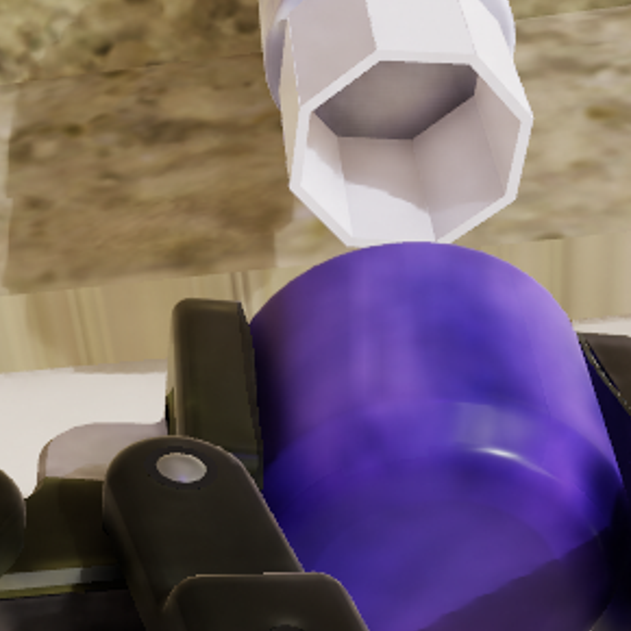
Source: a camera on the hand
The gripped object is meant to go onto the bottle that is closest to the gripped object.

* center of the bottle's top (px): (410,153)
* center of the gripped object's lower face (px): (400,378)
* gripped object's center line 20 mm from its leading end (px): (424,507)
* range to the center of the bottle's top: 20.9 cm
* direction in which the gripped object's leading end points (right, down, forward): [0.07, -0.57, 0.82]
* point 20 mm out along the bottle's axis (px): (430,240)
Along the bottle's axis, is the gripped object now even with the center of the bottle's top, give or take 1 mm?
no
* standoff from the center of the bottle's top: 45.4 mm
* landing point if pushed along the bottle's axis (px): (360,157)
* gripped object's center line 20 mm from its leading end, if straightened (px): (423,509)
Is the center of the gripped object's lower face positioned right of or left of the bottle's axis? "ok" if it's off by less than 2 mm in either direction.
left
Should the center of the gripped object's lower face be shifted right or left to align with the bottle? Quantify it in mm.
6.3 mm right
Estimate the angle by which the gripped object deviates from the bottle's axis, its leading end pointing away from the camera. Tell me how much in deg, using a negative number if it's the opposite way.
1
